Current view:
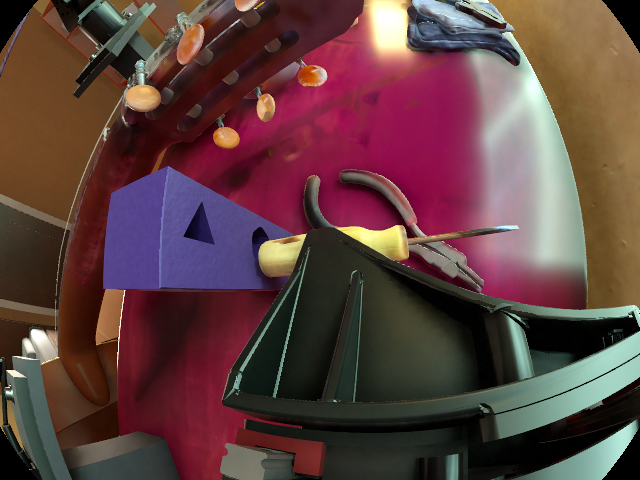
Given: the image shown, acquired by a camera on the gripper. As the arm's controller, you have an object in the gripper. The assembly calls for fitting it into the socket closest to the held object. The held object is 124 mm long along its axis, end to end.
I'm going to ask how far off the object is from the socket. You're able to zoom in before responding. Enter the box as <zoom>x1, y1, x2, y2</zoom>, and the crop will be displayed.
<zoom>220, 170, 430, 380</zoom>
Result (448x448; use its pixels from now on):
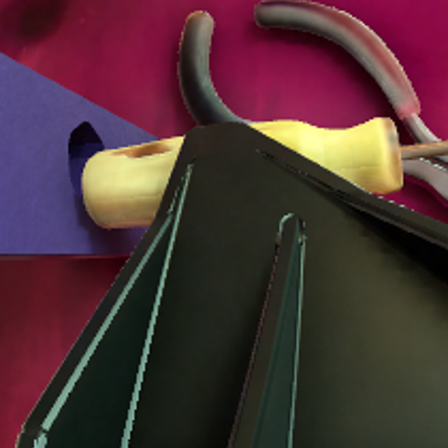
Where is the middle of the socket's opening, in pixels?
(89, 164)
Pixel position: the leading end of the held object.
(97, 190)
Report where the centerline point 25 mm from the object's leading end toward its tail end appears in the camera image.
(201, 178)
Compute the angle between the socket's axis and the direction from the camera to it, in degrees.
63
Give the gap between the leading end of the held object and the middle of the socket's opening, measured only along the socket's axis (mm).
3
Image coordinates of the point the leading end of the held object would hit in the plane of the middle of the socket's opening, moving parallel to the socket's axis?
(84, 192)
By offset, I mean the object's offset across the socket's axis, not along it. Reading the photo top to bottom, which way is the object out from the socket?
Toward the bottom
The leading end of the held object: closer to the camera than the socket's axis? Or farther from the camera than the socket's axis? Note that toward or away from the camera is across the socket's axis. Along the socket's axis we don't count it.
Closer
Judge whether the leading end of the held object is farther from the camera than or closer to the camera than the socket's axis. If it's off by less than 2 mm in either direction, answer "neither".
Closer
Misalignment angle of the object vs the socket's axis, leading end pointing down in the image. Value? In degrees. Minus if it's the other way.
0
